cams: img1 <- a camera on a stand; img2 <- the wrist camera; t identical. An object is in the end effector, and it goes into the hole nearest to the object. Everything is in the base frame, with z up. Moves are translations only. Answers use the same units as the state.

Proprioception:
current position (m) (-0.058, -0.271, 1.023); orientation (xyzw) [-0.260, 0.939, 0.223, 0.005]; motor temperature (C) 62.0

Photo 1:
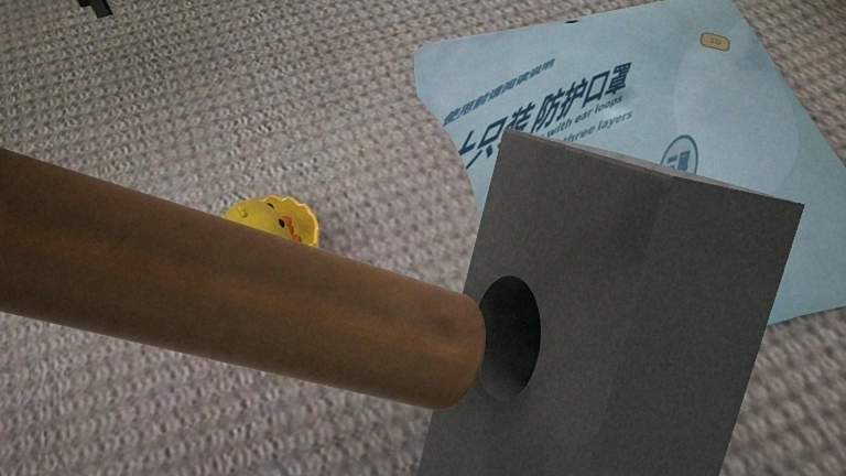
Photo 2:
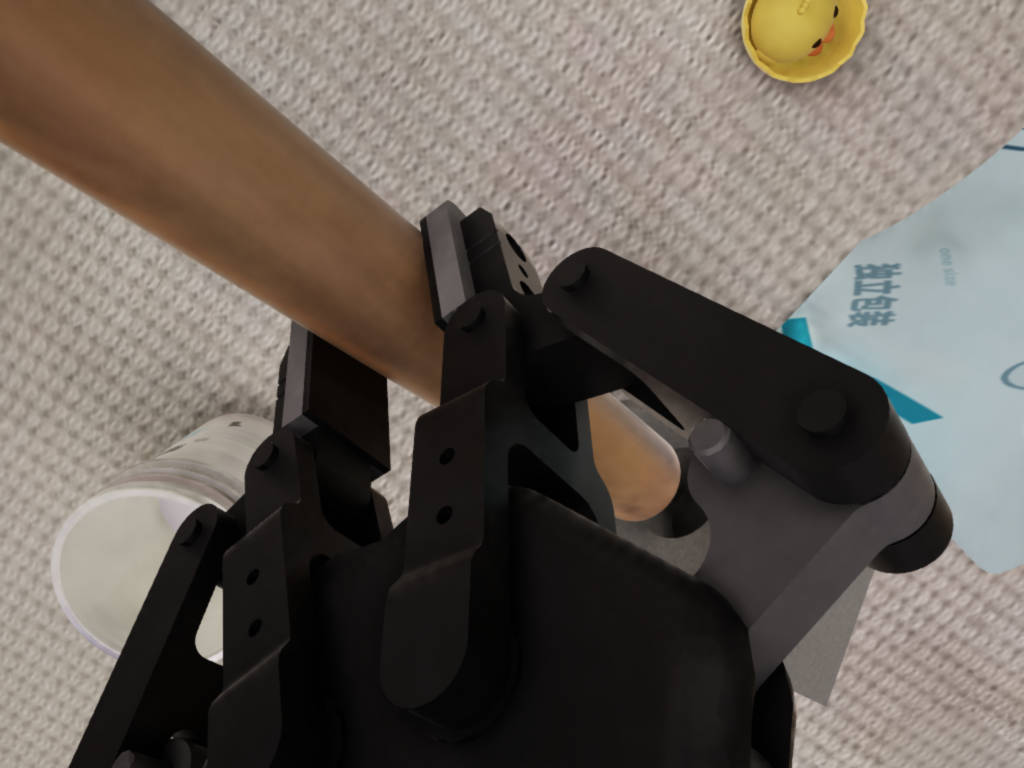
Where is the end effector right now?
(-0.058, -0.271, 1.023)
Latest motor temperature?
62.0 C
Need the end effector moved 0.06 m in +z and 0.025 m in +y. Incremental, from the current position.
(0.000, 0.025, 0.060)
